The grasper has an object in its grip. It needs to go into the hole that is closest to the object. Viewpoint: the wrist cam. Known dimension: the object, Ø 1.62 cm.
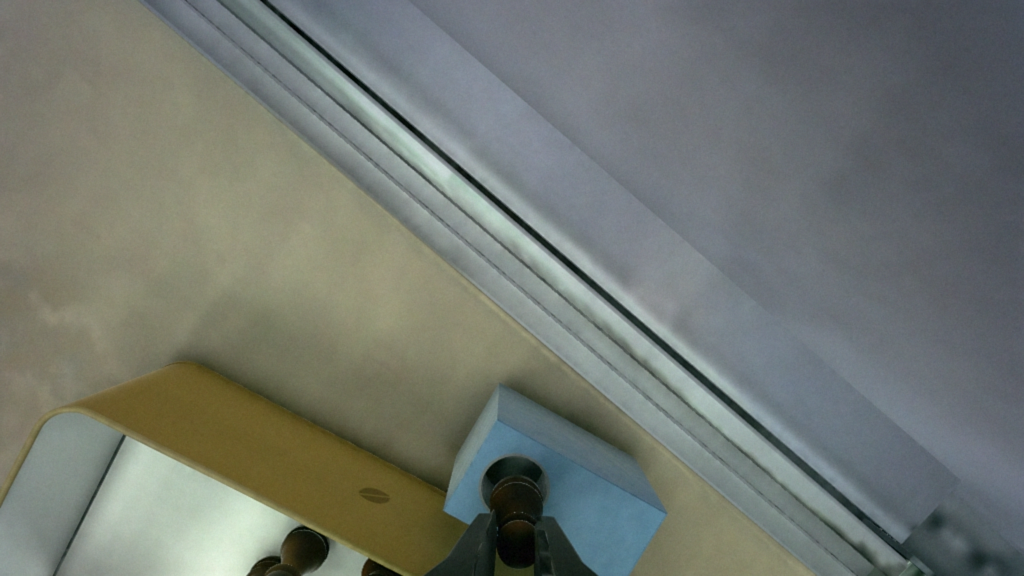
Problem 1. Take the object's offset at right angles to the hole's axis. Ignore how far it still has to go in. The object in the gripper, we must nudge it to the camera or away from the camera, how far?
To the camera, 2.4 mm.
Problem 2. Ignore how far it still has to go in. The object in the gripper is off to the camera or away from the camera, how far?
Away from the camera, 2.4 mm.
